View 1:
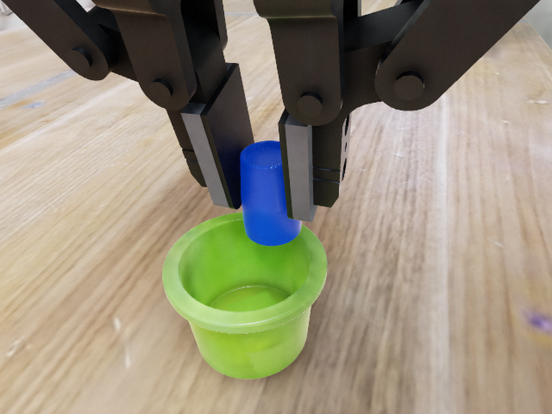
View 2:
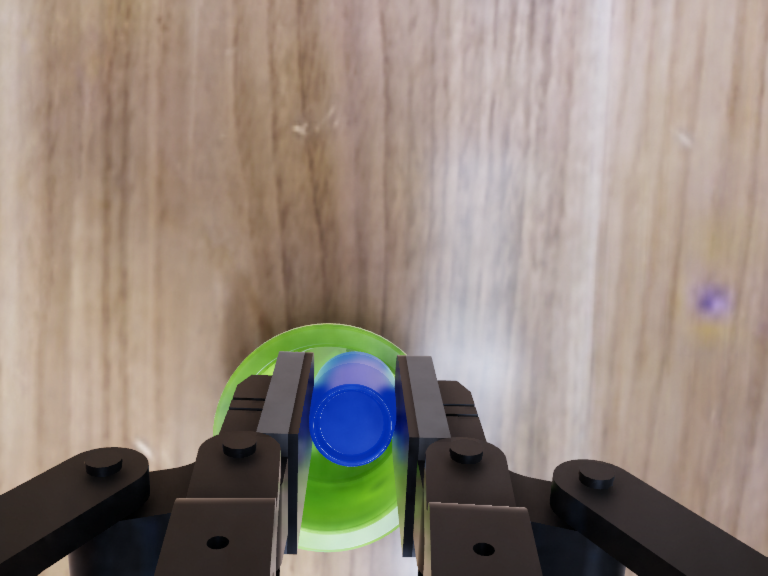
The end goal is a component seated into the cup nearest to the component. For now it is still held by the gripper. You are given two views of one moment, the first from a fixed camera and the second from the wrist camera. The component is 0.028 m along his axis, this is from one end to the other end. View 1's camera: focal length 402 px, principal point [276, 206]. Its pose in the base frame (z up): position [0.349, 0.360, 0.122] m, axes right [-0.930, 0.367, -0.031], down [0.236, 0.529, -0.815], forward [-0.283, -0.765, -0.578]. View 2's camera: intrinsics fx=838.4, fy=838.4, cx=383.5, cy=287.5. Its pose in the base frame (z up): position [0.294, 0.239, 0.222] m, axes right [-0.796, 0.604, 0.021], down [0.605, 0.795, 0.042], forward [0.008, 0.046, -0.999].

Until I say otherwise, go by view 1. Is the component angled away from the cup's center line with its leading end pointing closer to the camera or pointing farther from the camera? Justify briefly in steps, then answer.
If it were straight, the component would be seen about 52° from end-on
It's seen about 49° from end-on
Its rear end leans 52 - 49 = 3° closer to the camera, so its leading end points farther from the camera
Final answer: farther
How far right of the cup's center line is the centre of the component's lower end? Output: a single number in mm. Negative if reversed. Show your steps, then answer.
Leading end at [273, 227], cup at [245, 258]
Gap along the axis ≈ 5.1 mm
Pushed straight in, it lands at [273, 239]
Its miss has a component of 29.9 px right
Scale that way ≈ 3.08 px/mm
Offset = 29.9 / 3.08 = 9.7 mm
Final answer: +9.7
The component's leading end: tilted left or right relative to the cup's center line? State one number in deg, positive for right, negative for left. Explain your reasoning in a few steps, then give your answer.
Leading end at [273, 227]
20 mm back along its center line: [269, 176]
If it were straight, that would be at [270, 174]
The difference has a component of 1.8 px left
At about 3.36 px/mm, that's 1.8 / 3.36 = 0.5 mm
Its rear end leans asin(0.5 / 20) = 1° that way, so its leading end points right
Final answer: +1
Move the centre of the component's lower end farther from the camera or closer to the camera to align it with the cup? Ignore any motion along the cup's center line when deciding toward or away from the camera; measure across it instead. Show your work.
View 1: leading end at [273, 227], cup at [245, 258]
View 2: leading end at [355, 393], cup at [327, 439]
Let g be the gap along the axis, d the offset away from view 1's camera, and s the offset to the right in view 1
s ≈ 9.7 mm
In view 1 it looks 9.2 mm out along the axis: 0.74 g + 0.67 d - 0.03 s = 9.2
In view 2 it looks -10.9 mm out along the axis: 0.22 g - 0.83 d - 0.52 s = -10.9
Solving: g = 5.2 mm, d = 8.4 mm
Final answer: closer
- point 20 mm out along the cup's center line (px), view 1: [239, 207]
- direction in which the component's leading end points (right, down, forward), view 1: [0.05, 0.79, 0.62]
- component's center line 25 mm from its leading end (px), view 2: [352, 422]
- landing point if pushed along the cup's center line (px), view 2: [355, 389]
